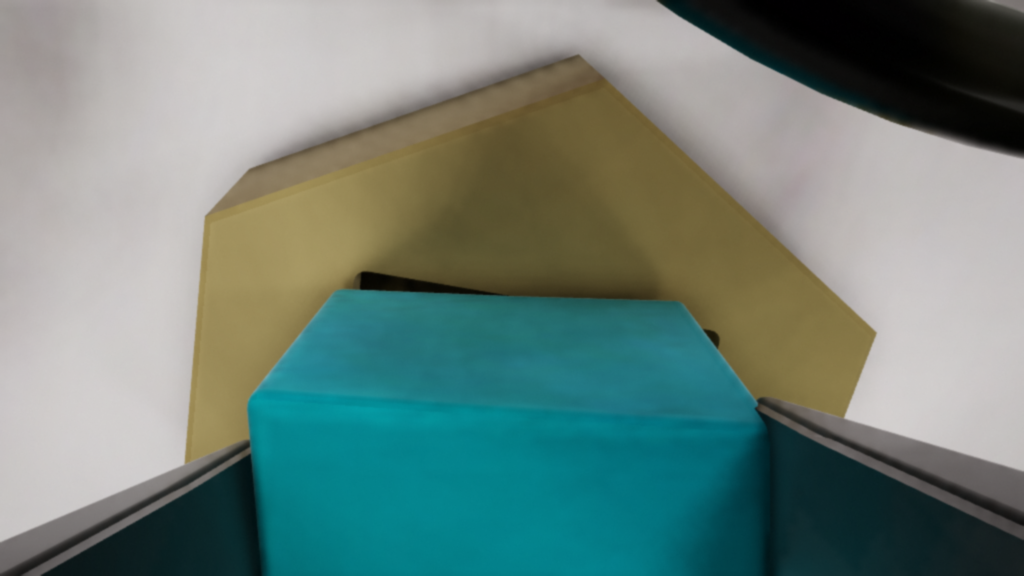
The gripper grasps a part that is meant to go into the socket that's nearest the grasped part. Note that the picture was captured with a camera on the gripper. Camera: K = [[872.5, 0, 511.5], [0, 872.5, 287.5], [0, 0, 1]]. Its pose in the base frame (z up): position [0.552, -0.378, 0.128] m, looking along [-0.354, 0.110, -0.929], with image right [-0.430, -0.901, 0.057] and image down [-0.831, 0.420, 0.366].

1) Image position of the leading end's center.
[510, 440]
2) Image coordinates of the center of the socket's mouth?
[517, 449]
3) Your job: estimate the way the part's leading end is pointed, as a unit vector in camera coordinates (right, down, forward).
[-0.04, -0.25, 0.97]
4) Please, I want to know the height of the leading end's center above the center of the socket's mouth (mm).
4.8 mm
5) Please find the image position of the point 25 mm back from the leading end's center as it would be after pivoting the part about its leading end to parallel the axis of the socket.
[523, 568]
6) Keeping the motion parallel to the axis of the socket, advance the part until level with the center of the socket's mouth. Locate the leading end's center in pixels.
[508, 421]
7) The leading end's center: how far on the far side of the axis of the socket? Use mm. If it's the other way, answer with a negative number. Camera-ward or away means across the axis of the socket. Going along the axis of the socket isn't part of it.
-4.6
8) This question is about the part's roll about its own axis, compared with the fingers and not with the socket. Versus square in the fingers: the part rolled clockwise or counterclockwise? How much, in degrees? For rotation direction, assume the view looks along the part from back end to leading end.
clockwise, 8°
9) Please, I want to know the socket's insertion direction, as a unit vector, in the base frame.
[0.00, 0.00, -1.00]
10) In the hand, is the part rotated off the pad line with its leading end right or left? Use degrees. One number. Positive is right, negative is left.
-2
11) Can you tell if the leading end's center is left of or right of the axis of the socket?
left
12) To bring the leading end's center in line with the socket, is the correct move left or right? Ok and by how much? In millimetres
right, 0.8 mm
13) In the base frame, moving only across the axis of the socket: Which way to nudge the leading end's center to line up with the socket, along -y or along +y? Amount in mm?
+y, 0.8 mm
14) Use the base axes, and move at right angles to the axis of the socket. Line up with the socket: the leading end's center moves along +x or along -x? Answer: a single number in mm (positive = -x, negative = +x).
+4.6
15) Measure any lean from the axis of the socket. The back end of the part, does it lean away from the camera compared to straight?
No
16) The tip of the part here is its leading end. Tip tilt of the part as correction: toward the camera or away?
As correction, the tip should be tilted 7° toward the camera.
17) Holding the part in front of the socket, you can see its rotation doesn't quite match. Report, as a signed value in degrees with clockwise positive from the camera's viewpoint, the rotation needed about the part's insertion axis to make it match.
+8 degrees
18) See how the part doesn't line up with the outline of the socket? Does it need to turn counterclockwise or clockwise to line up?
clockwise
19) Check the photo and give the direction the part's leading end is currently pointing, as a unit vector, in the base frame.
[-0.12, 0.04, -0.99]
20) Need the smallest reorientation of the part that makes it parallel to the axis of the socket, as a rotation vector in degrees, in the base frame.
[-2, -7, 0]
